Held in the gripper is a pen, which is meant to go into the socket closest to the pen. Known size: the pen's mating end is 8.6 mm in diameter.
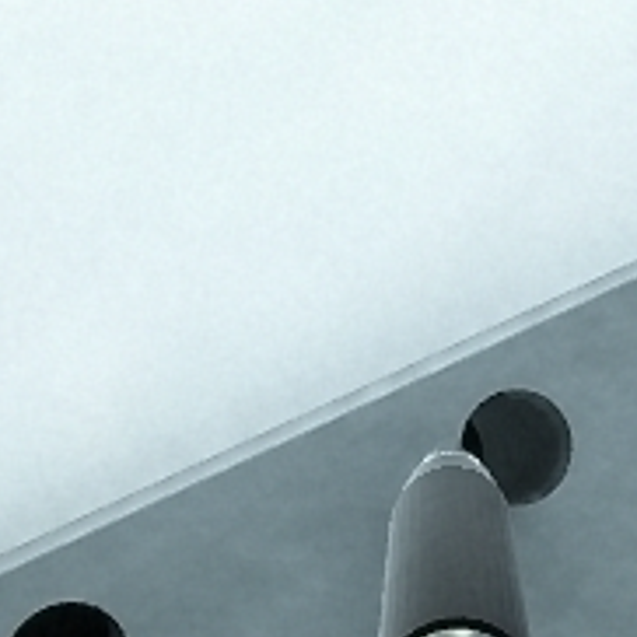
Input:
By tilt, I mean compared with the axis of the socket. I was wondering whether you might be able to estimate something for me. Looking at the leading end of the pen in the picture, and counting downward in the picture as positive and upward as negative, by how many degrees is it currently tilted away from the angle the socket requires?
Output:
-11.7°
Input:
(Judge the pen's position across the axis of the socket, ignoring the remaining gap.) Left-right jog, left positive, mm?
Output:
-7 mm
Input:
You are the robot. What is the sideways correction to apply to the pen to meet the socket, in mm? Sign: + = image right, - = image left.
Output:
+7 mm
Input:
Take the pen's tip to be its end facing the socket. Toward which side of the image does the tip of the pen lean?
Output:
Right
